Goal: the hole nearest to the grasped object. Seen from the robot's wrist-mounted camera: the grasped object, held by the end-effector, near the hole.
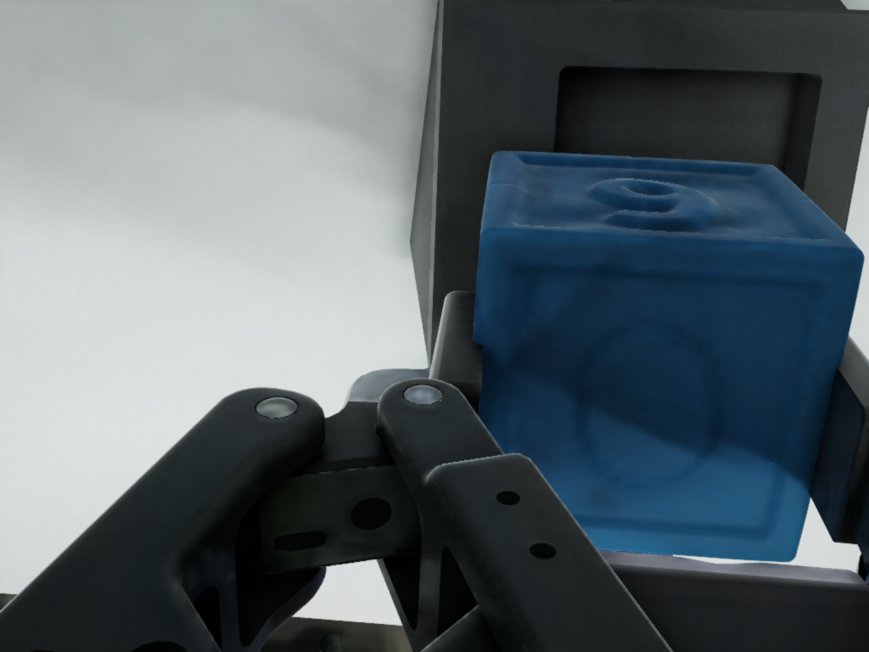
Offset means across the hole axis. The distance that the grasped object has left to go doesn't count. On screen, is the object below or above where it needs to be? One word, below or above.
below
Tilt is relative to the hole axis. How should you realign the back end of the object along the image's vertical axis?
Tilt it up
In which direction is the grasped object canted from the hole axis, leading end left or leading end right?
Right
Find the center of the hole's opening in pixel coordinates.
(676, 200)
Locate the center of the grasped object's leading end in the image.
(617, 286)
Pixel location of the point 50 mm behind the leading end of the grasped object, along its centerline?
(647, 397)
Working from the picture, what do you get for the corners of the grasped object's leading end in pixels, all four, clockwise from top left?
(491, 147), (777, 162), (732, 413), (475, 394)
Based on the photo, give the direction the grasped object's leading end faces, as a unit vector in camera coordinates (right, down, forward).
[0.08, -0.39, 0.92]
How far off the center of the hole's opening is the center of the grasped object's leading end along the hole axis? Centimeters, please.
1.9 cm
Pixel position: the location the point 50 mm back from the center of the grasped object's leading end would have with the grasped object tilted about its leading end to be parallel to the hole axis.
(690, 380)
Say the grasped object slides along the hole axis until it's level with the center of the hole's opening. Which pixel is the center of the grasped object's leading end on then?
(597, 261)
